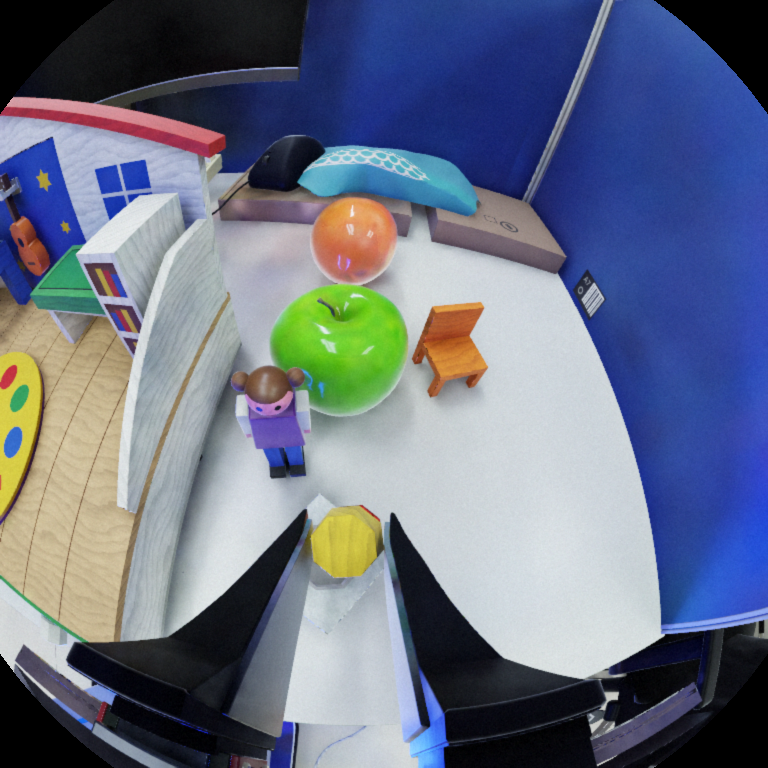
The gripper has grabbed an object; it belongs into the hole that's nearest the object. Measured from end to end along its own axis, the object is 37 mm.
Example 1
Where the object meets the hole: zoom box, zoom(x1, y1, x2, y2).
zoom(250, 460, 440, 650)
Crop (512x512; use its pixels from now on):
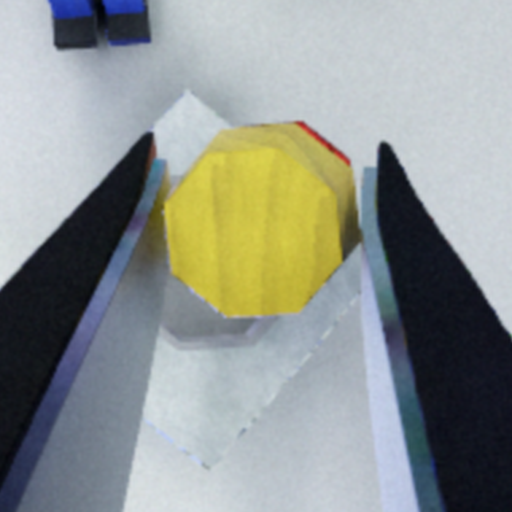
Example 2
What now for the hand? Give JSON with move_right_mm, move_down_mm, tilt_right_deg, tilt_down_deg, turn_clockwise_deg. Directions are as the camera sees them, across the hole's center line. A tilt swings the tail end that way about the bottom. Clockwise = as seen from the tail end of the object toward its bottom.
{"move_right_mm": -10.1, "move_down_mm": 9.7, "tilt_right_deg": 9, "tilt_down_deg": -14, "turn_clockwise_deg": 0}
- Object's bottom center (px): (280, 194)
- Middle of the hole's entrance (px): (207, 261)
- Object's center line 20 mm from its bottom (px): (267, 213)
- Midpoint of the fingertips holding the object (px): (268, 161)
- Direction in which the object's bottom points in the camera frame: [-0.01, 0.33, 0.94]
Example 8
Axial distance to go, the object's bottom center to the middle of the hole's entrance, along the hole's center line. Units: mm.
Unclear when looking along the axis: probably 14 to 30 mm. A side view would help.
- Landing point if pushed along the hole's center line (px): (270, 208)
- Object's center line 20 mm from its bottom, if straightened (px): (294, 175)
